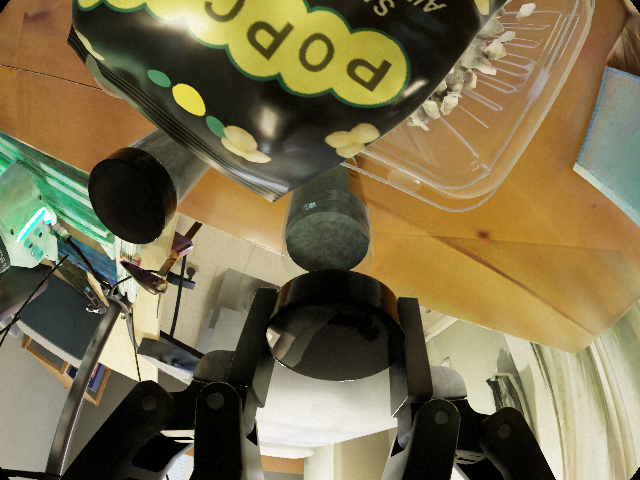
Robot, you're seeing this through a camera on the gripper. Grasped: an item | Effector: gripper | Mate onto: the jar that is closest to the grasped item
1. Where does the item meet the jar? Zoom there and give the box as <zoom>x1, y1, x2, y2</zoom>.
<zoom>240, 160, 460, 380</zoom>
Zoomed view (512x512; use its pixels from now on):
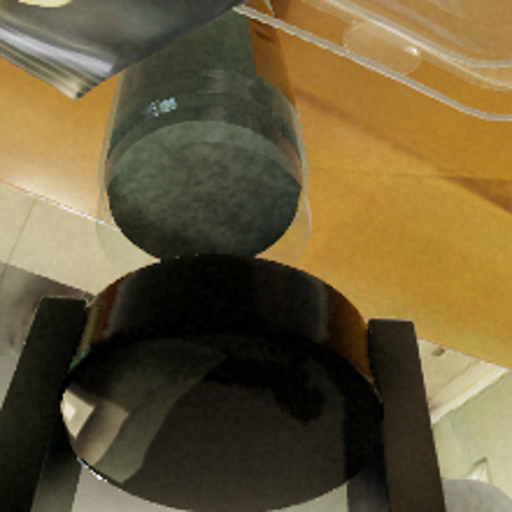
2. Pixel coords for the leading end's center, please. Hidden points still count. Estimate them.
(223,369)
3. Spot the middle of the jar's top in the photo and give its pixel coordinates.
(203,201)
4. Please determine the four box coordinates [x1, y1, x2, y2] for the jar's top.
[108, 121, 297, 266]
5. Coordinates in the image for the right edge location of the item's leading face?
(372,371)
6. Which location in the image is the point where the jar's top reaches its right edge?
(299,199)
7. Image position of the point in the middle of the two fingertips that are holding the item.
(224,345)
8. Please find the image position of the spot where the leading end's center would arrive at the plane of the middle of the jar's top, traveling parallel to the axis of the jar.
(218,201)
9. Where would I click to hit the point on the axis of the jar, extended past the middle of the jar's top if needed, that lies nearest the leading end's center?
(203,369)
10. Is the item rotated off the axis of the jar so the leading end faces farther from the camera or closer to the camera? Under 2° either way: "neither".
Farther
